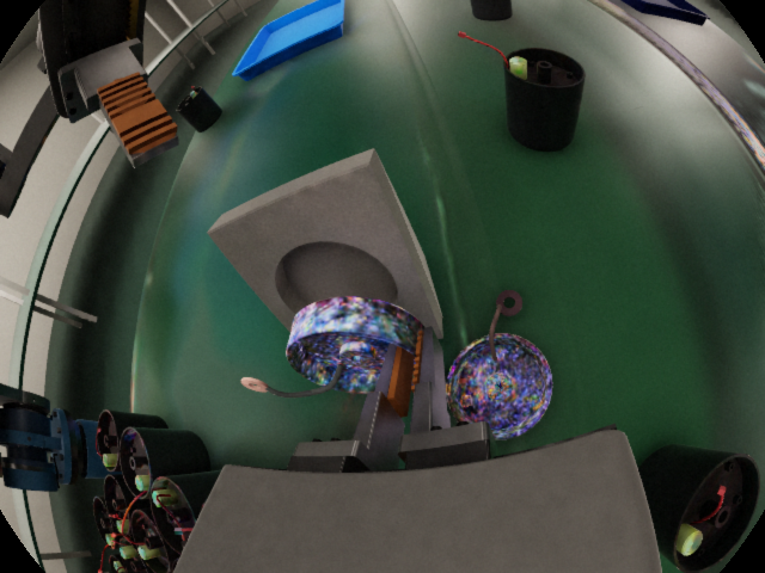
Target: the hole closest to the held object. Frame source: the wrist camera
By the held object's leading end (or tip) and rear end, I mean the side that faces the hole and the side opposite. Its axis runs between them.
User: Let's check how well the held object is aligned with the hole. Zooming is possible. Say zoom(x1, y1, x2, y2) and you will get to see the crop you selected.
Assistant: zoom(190, 120, 520, 450)
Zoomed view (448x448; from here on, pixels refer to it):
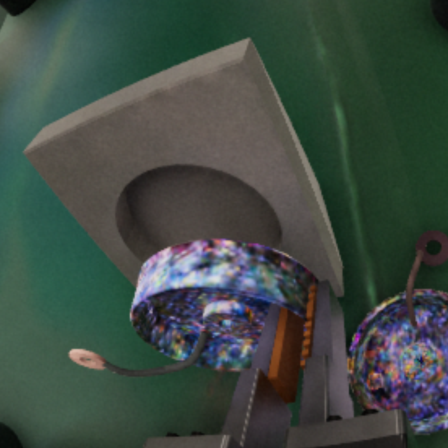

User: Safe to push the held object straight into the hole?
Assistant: Not yet. Tilt the held object's rear end 2° left and 4° to the near side, pivoting on its leading end. Shift the held object 2.0 cm left and 0.7 cm to the far side. Then push it straight in.

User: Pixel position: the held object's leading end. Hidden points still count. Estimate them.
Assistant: x=230, y=293

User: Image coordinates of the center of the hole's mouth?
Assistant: x=196, y=234

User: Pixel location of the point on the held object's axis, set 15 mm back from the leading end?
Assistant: x=226, y=326

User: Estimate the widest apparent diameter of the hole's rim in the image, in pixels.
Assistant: 170

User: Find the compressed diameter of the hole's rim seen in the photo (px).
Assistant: 117

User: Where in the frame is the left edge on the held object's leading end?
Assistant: x=141, y=276

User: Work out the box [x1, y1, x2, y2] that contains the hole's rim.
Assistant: [115, 164, 281, 286]

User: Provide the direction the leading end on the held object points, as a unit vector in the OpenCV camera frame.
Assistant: [0.06, -0.75, 0.66]

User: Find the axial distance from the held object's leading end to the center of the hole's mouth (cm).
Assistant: 3.4

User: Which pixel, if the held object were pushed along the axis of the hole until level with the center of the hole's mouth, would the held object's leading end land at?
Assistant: x=240, y=234
